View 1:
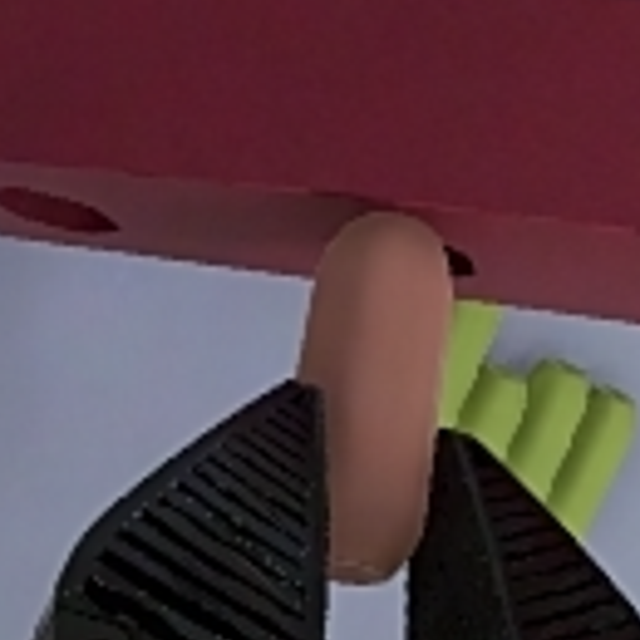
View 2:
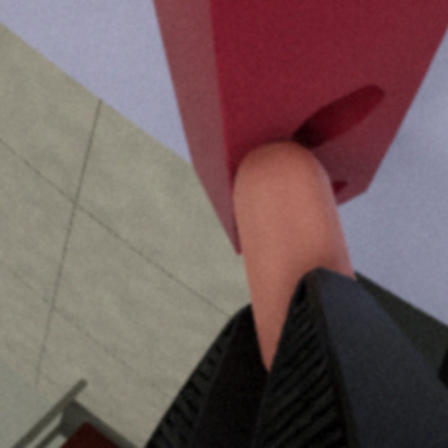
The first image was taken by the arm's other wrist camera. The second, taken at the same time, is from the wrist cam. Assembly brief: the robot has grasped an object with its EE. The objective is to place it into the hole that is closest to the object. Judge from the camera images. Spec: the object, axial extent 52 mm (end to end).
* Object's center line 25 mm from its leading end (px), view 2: (297, 262)
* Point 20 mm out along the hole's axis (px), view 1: (376, 372)
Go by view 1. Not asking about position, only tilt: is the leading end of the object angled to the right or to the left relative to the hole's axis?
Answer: Left
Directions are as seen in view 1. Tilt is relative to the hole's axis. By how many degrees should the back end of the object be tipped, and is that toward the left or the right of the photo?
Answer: 2°, toward the left.
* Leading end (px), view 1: (393, 235)
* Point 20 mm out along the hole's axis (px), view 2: (381, 192)
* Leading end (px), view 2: (273, 154)
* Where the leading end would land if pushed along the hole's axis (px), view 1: (395, 224)
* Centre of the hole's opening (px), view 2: (336, 119)
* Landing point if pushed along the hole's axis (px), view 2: (269, 148)
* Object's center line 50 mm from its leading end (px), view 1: (342, 555)
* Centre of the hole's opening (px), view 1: (399, 255)
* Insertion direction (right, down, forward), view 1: [0.19, -0.96, 0.22]
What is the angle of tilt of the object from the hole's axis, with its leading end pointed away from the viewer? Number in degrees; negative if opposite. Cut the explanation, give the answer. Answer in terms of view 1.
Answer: 17
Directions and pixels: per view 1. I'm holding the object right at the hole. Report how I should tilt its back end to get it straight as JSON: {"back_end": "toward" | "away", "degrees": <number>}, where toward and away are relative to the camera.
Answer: {"back_end": "away", "degrees": 17}
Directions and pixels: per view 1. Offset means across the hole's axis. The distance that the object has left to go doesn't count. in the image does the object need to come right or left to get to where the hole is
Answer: right
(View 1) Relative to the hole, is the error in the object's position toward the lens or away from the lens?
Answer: Toward the lens
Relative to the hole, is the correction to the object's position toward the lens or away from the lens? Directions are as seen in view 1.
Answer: Away from the lens
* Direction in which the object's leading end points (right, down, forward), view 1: [0.13, -0.85, 0.50]
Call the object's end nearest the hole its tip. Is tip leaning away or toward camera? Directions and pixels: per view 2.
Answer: away
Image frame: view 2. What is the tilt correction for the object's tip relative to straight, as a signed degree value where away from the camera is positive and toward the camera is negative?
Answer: -10°
